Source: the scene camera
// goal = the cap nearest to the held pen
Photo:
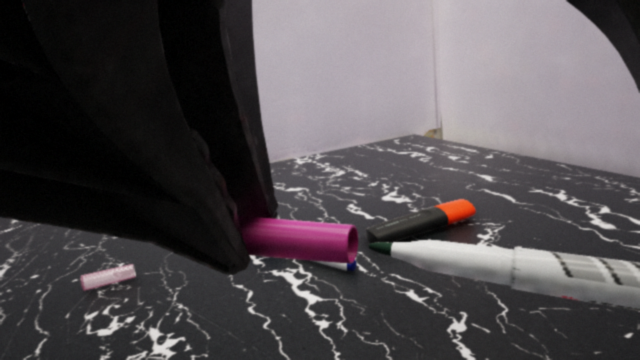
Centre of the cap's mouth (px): (352, 244)
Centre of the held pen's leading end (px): (368, 245)
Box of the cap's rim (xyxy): [347, 227, 357, 260]
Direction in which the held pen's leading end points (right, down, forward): [-0.90, -0.07, 0.44]
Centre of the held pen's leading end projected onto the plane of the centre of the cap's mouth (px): (352, 244)
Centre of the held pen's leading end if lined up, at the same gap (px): (368, 245)
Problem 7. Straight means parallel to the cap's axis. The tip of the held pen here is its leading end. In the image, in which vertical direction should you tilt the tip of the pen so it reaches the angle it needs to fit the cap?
Down
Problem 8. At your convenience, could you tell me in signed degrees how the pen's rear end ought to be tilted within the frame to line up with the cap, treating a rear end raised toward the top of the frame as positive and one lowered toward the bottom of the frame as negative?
+4°
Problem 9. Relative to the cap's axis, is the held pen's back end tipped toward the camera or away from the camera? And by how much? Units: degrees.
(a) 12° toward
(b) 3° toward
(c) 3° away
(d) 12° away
b
